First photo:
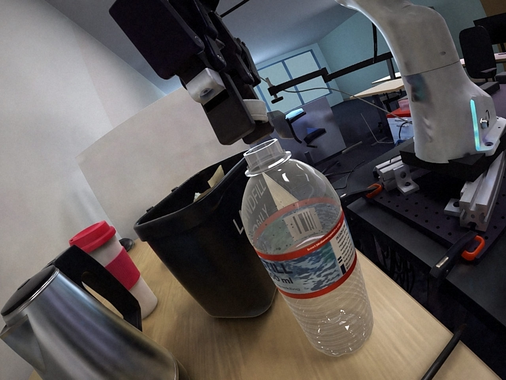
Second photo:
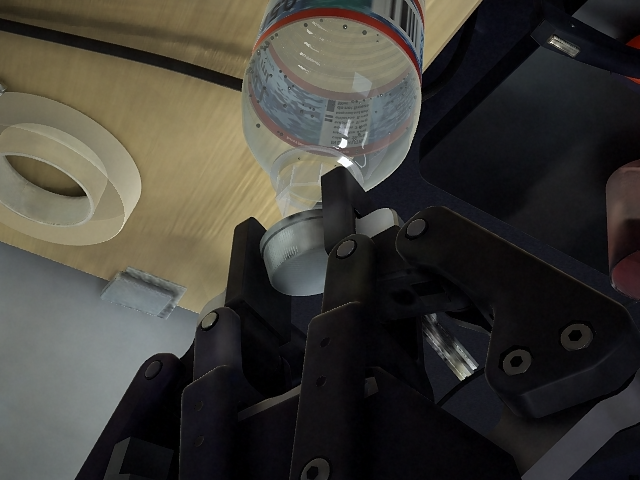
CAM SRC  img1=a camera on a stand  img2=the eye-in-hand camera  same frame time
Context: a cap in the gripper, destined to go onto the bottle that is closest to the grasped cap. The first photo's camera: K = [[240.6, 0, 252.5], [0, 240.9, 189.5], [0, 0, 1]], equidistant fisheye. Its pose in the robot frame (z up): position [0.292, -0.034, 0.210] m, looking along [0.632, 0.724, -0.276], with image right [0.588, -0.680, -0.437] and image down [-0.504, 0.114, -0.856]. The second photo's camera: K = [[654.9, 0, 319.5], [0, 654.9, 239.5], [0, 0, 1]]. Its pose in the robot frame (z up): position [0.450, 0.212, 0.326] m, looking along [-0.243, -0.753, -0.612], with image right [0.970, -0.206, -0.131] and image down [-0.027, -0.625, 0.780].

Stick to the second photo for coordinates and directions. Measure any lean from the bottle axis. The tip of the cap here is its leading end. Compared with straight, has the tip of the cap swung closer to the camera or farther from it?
closer

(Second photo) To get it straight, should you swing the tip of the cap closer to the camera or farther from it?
farther

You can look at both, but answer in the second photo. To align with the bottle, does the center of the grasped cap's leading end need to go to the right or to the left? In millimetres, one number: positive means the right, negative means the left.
-0.5

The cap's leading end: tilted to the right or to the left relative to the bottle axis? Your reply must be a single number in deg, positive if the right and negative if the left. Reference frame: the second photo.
-22

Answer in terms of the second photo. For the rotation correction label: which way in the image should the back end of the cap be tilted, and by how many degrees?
Left, 22°

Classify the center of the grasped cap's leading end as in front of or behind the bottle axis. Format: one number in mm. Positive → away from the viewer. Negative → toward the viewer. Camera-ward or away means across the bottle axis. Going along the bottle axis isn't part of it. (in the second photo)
-5.2

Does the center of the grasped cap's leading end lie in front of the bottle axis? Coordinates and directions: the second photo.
yes
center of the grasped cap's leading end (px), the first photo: [244, 123]
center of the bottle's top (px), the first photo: [260, 146]
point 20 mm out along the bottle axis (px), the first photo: [245, 116]
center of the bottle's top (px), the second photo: [311, 206]
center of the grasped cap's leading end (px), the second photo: [307, 237]
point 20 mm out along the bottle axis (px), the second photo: [302, 257]
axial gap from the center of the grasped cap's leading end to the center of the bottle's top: 16.6 mm
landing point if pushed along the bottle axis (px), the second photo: [315, 196]
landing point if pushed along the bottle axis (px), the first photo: [256, 147]

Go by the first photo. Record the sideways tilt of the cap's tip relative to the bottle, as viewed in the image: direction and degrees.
Left, 21°

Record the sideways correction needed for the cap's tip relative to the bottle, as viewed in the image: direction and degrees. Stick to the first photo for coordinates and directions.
Right, 21°
